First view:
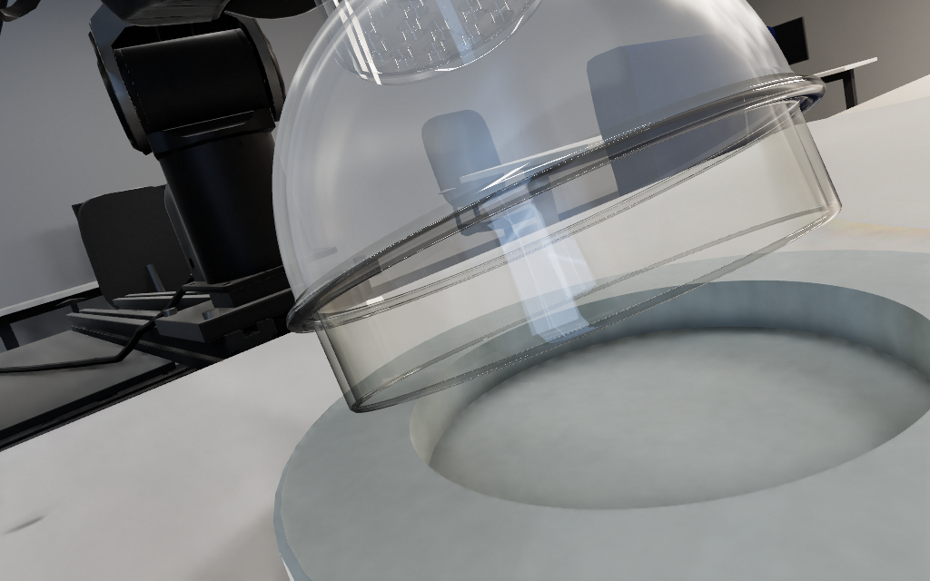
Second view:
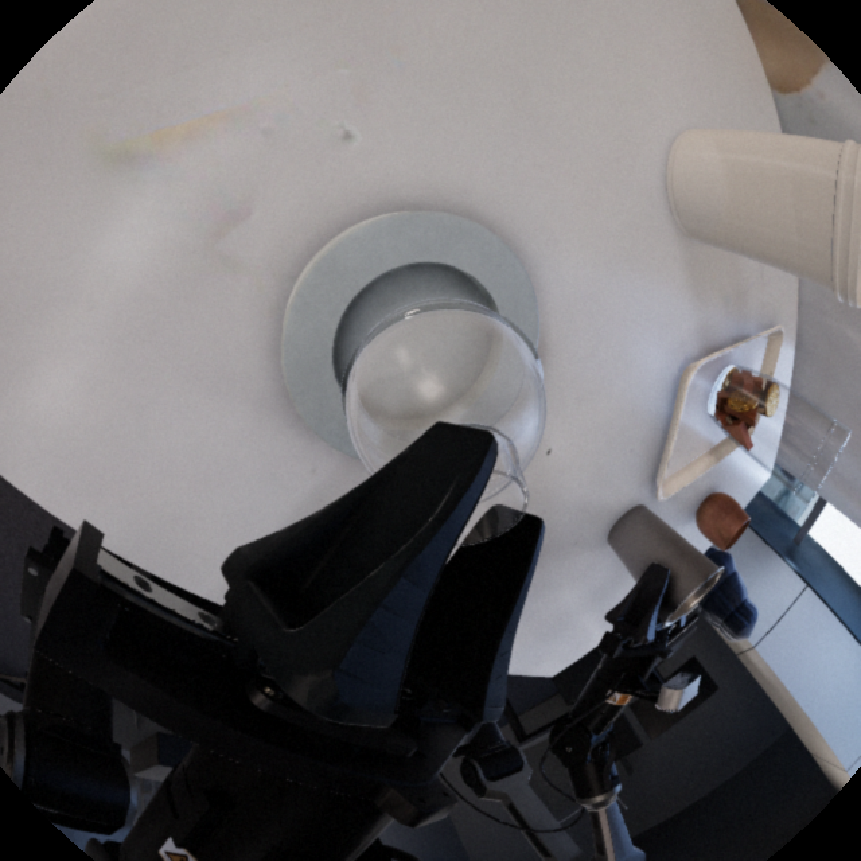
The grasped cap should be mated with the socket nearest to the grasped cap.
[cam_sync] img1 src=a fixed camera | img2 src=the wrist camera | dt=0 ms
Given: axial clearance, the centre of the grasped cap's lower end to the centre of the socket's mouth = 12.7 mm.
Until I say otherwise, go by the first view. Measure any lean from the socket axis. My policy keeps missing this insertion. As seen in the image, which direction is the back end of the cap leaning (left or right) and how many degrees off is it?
Left, 10 degrees
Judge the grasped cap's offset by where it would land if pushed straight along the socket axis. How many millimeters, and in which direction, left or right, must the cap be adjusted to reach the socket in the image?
9 mm, right
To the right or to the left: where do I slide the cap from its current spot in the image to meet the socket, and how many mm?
To the right, 9 mm
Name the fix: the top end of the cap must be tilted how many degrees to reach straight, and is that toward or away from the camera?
12 degrees toward the camera
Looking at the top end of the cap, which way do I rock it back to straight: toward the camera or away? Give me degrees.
Toward the camera, 12°
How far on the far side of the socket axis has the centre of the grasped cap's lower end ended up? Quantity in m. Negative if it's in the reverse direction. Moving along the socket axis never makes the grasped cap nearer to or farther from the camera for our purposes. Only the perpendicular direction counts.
-0.006
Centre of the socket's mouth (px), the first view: (639, 358)
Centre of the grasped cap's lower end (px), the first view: (576, 311)
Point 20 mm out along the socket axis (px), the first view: (615, 251)
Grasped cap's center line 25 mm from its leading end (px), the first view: (517, 176)
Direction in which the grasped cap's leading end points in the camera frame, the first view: [0.39, 0.92, -0.04]
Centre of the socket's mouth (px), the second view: (423, 352)
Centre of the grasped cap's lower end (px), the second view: (440, 380)
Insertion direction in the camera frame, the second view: [-0.33, -0.51, 0.79]
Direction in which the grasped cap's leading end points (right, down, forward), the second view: [-0.09, -0.65, 0.76]
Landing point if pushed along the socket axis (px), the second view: (431, 369)
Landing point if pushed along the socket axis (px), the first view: (593, 380)
